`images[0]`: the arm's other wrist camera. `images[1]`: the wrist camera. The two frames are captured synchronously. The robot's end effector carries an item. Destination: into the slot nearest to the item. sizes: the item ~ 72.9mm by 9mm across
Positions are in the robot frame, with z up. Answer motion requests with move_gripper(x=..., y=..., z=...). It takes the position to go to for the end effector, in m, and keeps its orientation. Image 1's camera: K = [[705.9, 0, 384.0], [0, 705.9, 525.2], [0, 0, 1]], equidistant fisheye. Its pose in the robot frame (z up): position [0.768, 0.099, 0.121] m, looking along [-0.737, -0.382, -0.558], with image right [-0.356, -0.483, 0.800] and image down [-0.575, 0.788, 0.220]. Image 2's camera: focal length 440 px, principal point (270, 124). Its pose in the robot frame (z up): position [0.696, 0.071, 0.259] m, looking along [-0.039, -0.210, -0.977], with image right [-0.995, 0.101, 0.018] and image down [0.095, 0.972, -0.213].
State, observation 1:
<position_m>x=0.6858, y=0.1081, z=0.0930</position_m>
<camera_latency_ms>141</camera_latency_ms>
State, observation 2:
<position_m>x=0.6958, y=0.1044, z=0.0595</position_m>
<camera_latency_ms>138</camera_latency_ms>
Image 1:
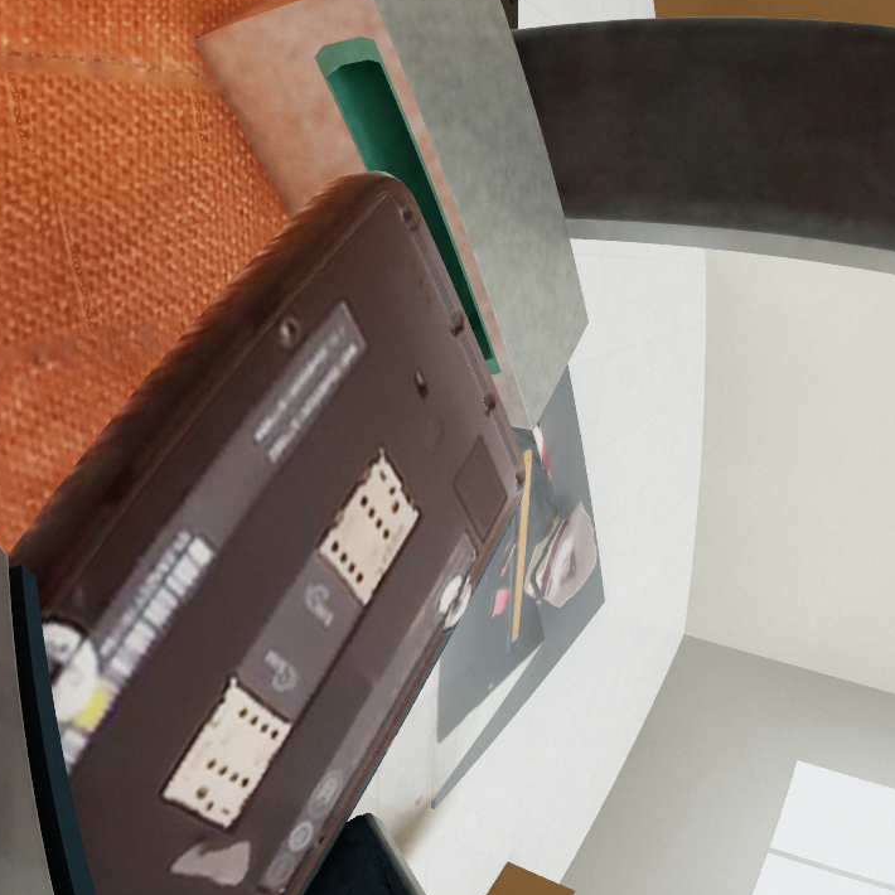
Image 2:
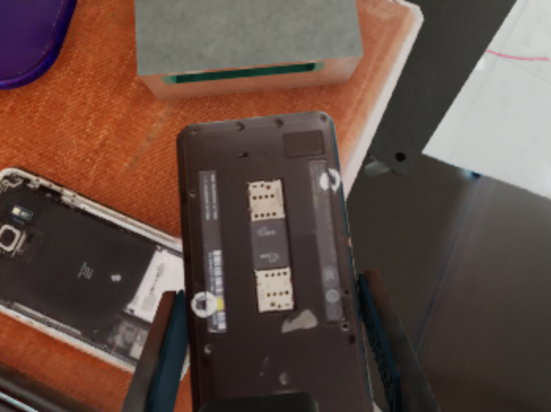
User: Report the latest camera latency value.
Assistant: 138 ms
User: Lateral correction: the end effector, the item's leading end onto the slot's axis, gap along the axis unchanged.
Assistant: move_gripper(x=0.6989, y=0.1044, z=0.0359)
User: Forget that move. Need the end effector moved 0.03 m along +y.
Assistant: move_gripper(x=0.6958, y=0.1344, z=0.0595)
